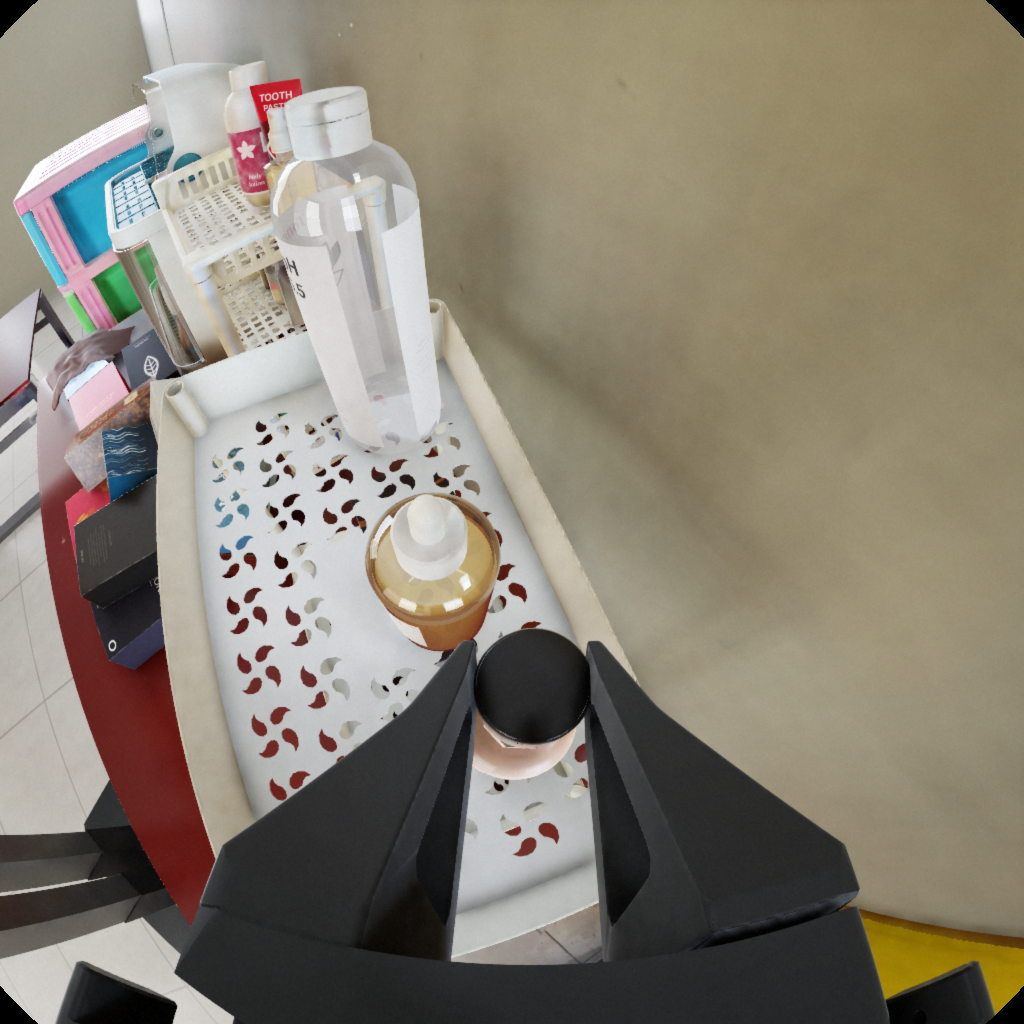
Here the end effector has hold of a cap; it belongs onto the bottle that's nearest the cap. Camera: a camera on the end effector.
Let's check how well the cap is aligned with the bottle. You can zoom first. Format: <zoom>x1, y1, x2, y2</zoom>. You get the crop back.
<zoom>440, 610, 630, 800</zoom>
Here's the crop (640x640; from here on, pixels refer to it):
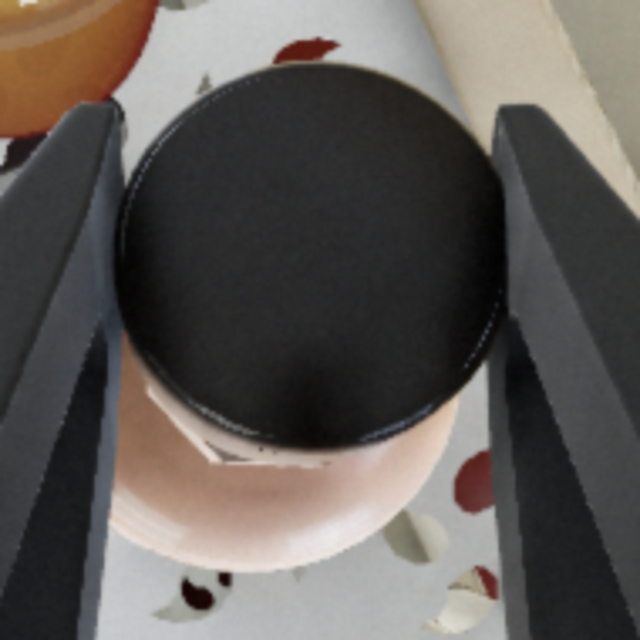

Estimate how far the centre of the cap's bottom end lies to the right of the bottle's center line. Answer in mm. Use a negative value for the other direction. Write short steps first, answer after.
Leading end at [297, 293], bottle at [281, 339]
Gap along the axis ≈ 7.0 mm
Pushed straight on, it lands at [287, 302]
Its miss has a component of 7.0 px right
Scale that way ≈ 12.58 px/mm
Offset = 7.0 / 12.58 = 0.6 mm
Final answer: 0.6

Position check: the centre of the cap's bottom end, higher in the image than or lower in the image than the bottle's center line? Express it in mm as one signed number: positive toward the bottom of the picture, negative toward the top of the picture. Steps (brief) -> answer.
Leading end at [297, 293], bottle at [281, 339]
Gap along the axis ≈ 7.0 mm
Pushed straight on, it lands at [287, 302]
Its miss has a component of 36.5 px toward the top of the picture
Scale that way ≈ 12.26 px/mm
Offset = 36.5 / 12.26 = 3.0 mm
Final answer: -3.0

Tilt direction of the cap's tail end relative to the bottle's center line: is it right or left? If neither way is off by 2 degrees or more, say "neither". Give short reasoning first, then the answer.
Leading end at [297, 293]
10 mm back along its center line: [298, 275]
If it were straight, that would be at [313, 279]
The difference has a component of 14.2 px left
At about 14.34 px/mm, that's 14.2 / 14.34 = 1.0 mm
Its tail end leans asin(1.0 / 10) = 6° that way, so its leading end points right
Final answer: Left
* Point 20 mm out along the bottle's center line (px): [310, 318]
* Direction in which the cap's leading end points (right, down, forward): [0.02, 0.49, 0.87]
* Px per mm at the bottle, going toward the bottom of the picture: 12.3
